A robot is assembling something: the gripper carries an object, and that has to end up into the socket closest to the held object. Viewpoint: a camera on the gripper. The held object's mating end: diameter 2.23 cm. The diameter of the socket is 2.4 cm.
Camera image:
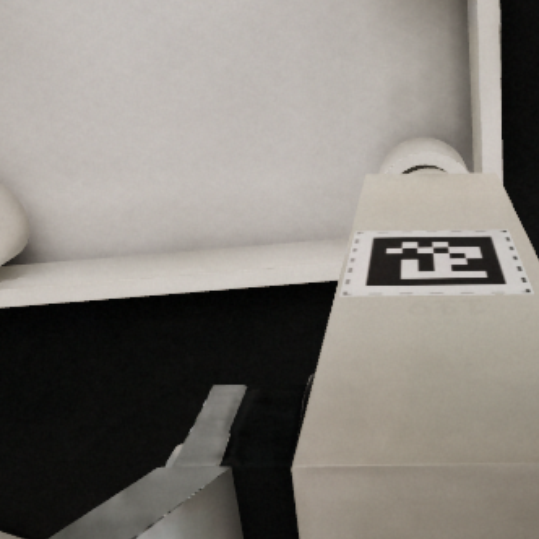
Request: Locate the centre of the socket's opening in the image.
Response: (425,202)

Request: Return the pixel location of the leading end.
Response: (428,203)

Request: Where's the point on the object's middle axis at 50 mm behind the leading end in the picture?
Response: (434,276)

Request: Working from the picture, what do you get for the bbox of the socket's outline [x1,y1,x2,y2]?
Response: [387, 164, 462, 237]

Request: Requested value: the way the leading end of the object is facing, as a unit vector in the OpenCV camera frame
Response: [0.00, -0.41, 0.91]

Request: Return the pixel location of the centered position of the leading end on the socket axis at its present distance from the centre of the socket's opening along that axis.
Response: (430,234)

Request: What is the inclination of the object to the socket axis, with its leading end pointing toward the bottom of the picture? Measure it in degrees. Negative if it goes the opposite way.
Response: -1

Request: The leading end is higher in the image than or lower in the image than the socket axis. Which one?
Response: Higher

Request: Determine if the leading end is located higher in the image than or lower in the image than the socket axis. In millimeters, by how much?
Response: Higher, 8.9 mm

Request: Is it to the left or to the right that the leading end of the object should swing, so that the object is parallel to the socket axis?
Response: Left

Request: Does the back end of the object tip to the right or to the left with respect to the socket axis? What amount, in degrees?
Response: Left, 2°
